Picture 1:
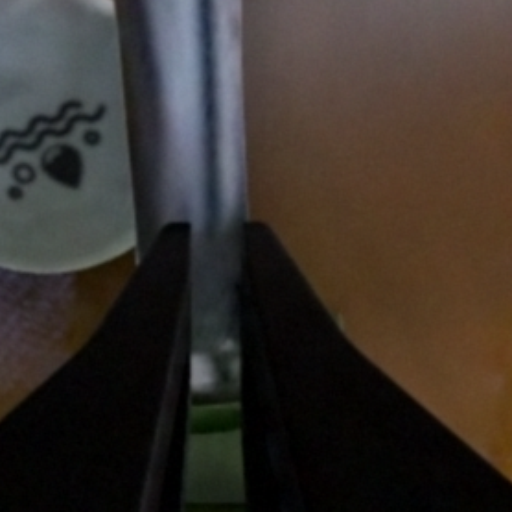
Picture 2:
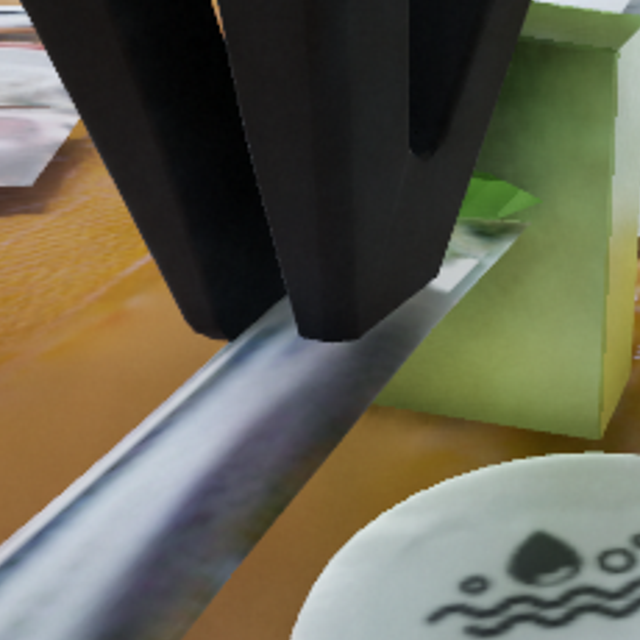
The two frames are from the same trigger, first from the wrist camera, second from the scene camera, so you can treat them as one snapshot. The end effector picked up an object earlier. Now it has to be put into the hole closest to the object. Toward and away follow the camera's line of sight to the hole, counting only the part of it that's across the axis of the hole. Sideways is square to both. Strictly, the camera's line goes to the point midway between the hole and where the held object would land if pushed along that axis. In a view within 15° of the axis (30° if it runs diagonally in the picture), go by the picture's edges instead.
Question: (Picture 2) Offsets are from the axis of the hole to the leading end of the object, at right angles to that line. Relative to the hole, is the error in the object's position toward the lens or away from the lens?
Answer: Away from the lens
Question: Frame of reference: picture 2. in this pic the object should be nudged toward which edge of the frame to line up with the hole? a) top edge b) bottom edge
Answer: a
